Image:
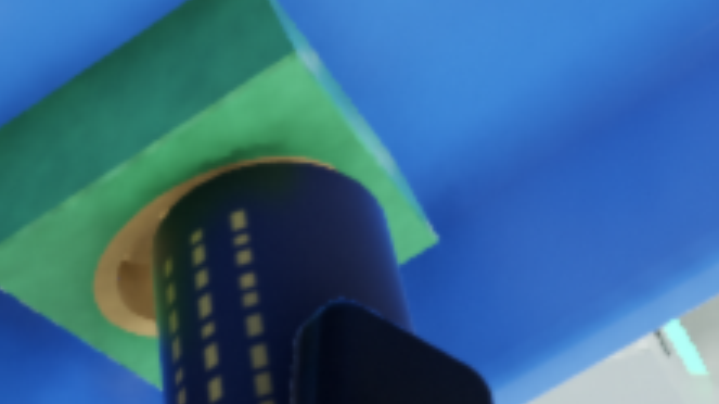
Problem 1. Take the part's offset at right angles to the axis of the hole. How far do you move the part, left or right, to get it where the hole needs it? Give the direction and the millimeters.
5.3 mm left

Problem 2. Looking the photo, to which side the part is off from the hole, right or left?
Right

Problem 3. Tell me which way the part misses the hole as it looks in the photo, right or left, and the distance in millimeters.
Right, 5.3 millimeters

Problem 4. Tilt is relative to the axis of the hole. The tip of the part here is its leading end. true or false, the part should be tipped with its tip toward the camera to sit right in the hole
true

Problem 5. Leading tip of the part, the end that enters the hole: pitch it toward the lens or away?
Toward the lens

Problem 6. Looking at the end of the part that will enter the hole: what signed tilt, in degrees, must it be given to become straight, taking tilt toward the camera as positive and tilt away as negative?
13°

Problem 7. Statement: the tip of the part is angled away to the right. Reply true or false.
true

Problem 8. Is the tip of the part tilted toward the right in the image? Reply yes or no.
yes

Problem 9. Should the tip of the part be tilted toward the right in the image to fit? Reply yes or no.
no

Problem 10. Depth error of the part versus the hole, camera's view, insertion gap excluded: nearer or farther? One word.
nearer
